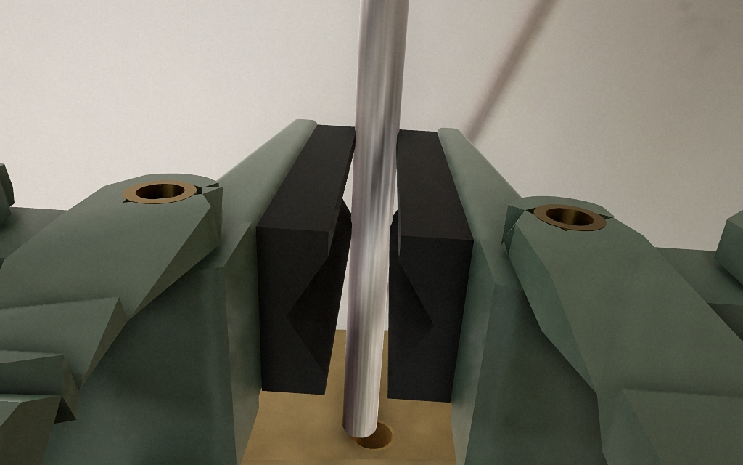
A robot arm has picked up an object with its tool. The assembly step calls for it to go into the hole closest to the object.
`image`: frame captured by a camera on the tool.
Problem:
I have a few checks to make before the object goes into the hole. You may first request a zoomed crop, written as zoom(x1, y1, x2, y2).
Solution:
zoom(260, 295, 430, 465)
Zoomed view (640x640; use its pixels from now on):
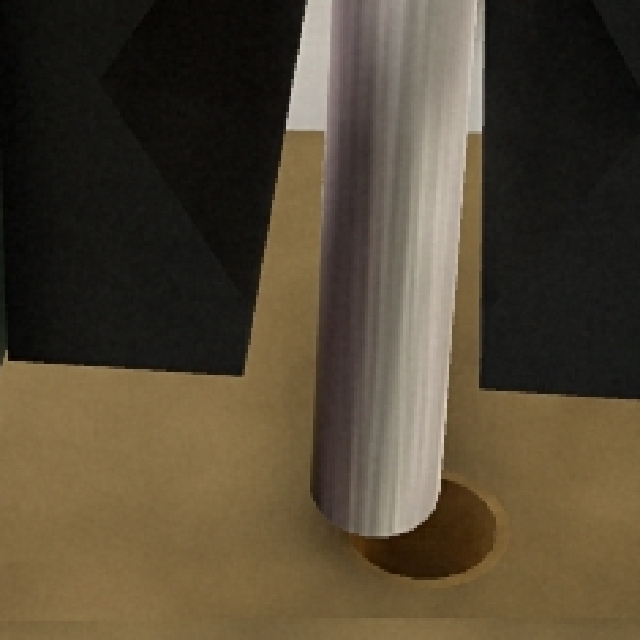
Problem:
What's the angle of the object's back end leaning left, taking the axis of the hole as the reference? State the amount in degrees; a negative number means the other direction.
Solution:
0
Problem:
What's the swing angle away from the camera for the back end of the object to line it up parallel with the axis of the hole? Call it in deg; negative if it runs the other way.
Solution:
5
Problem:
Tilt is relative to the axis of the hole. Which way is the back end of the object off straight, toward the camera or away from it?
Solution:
Toward the camera, by 5°.
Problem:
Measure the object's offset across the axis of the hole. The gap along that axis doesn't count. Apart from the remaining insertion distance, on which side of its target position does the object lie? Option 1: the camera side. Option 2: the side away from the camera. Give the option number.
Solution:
2
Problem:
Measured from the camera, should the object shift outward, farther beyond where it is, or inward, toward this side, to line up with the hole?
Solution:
Inward
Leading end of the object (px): (374, 492)
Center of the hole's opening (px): (422, 525)
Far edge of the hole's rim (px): (424, 475)
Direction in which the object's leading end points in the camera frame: [-0.05, 0.91, 0.40]
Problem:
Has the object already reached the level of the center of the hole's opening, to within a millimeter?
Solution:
Yes
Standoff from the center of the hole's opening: 0.9 mm
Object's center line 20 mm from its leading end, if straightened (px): (389, 217)
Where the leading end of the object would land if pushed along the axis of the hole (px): (374, 503)
